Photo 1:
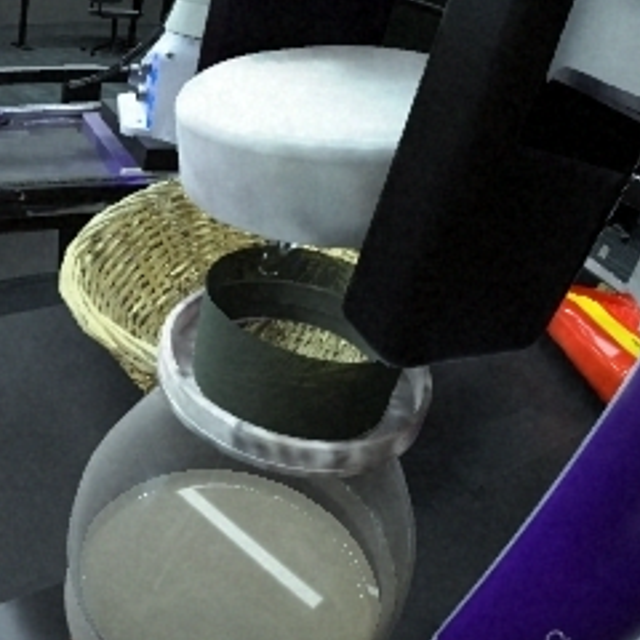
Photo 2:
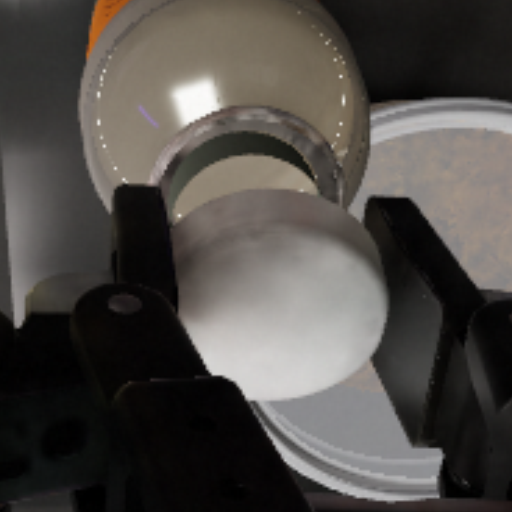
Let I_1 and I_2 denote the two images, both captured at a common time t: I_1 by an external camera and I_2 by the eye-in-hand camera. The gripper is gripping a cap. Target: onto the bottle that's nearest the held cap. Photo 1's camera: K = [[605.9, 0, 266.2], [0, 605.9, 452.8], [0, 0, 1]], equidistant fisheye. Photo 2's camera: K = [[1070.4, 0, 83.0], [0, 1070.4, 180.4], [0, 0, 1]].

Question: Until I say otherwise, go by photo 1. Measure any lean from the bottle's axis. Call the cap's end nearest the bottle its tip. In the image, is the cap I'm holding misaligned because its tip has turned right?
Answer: Yes

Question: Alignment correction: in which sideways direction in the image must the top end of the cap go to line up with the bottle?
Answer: Right

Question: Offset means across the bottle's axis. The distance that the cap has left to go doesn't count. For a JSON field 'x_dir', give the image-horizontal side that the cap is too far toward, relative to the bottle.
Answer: left

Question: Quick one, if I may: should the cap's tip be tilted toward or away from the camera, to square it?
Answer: Toward
